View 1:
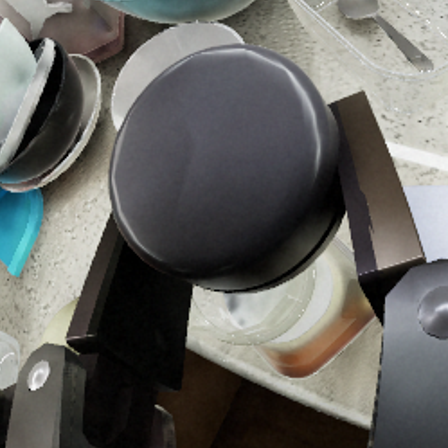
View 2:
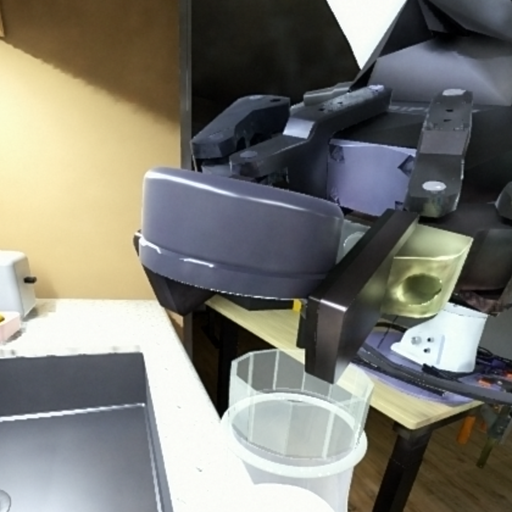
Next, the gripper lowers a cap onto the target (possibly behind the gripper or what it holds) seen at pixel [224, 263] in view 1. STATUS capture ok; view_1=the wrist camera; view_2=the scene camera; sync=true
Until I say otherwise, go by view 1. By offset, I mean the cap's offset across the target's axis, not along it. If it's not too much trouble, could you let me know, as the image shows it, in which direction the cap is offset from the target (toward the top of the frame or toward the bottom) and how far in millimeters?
Toward the top of the frame, 11 mm

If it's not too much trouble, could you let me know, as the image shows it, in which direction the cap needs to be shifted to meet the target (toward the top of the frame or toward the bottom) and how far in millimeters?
Toward the bottom of the frame, 11 mm

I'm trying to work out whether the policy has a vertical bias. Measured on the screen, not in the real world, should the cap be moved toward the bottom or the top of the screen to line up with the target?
Bottom

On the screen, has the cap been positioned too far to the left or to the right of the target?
It has been positioned too far to the right.

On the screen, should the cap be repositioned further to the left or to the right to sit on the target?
It should be repositioned further to the left.

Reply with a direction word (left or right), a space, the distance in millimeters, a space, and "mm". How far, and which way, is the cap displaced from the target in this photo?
right 12 mm

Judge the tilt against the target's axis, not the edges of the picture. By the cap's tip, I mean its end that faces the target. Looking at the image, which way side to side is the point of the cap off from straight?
Right
